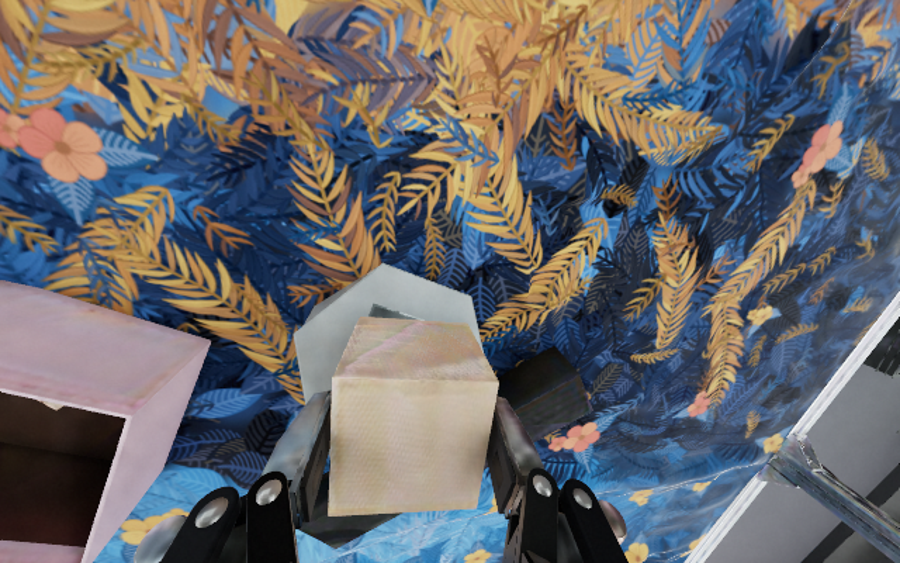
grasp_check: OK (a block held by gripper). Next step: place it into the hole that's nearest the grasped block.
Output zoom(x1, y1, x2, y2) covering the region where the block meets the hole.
zoom(270, 250, 520, 500)
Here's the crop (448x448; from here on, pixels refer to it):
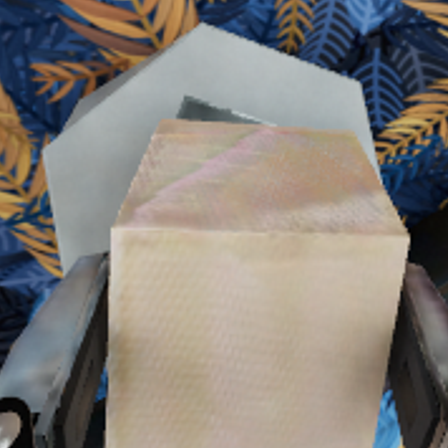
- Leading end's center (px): [251, 212]
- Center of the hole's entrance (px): [238, 204]
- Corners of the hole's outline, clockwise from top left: [184, 94], [336, 144], [291, 312], [119, 275]
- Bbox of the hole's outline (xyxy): [119, 94, 336, 312]
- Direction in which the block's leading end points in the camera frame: [-0.14, -0.24, 0.96]
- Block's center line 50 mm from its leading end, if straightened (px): [302, 242]
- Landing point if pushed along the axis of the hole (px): [238, 204]

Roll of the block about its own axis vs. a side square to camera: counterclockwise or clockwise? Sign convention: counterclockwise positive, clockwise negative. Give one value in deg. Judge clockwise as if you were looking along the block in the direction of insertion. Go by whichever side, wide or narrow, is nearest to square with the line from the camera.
-6

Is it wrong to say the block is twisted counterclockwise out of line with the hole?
No

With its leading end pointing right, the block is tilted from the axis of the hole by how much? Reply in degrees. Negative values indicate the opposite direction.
+11

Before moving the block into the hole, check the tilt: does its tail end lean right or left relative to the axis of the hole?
Left

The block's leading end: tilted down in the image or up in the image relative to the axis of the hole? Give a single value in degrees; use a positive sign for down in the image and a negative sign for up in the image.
-23

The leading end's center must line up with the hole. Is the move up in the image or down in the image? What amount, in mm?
Up, 0.2 mm
